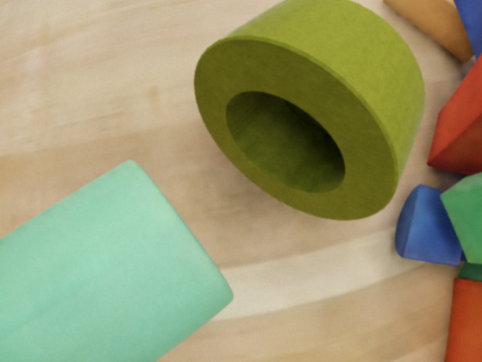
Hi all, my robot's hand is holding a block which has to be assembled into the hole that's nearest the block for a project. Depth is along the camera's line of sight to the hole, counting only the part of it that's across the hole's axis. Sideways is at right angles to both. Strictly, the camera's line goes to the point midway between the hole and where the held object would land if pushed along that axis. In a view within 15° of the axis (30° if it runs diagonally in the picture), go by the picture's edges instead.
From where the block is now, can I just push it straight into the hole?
No. Swing the block's back end 12.2° to the right and 2.5° further from the camera, pivoting on its leading end. Shift the block 5.7 mm to the right and 6.5 mm further from the camera. Then slide it straight in.
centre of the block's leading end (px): (177, 231)
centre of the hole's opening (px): (280, 147)
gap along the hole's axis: 36.7 mm
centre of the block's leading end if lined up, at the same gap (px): (195, 249)
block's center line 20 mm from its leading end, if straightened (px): (118, 297)
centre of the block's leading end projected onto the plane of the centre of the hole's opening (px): (272, 124)
